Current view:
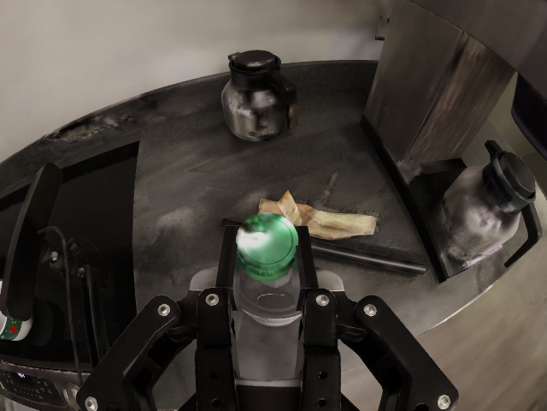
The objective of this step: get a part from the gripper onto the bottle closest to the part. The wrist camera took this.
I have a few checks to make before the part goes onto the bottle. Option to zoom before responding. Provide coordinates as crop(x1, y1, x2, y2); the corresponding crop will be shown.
crop(220, 210, 320, 310)
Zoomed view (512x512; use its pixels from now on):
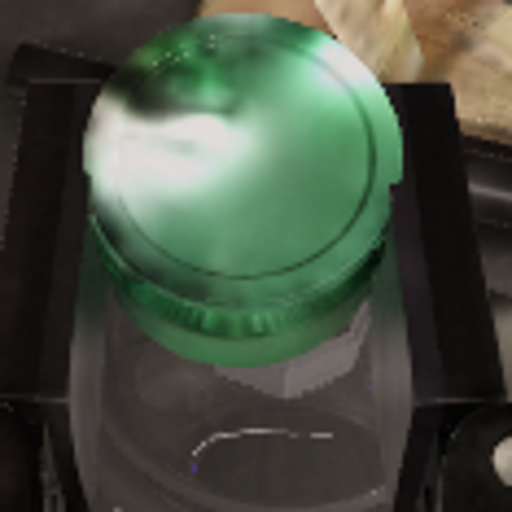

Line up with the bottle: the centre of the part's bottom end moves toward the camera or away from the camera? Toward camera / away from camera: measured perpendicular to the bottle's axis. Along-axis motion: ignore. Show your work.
Bottom at (240, 227), bottle at (283, 273)
Gap along the axis ≈ 24.8 mm
Pushed straight on, it lands at (245, 296)
Its miss has a component of 22.0 px toward the camera
Scale that way ≈ 7.65 px/mm
Offset = 22.0 / 7.65 = 2.9 mm
Answer: away
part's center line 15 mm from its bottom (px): (240, 172)
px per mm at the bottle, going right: 8.1
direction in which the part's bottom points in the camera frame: [-0.03, 0.53, 0.85]
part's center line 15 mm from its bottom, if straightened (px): (235, 173)
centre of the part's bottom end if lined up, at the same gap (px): (284, 201)
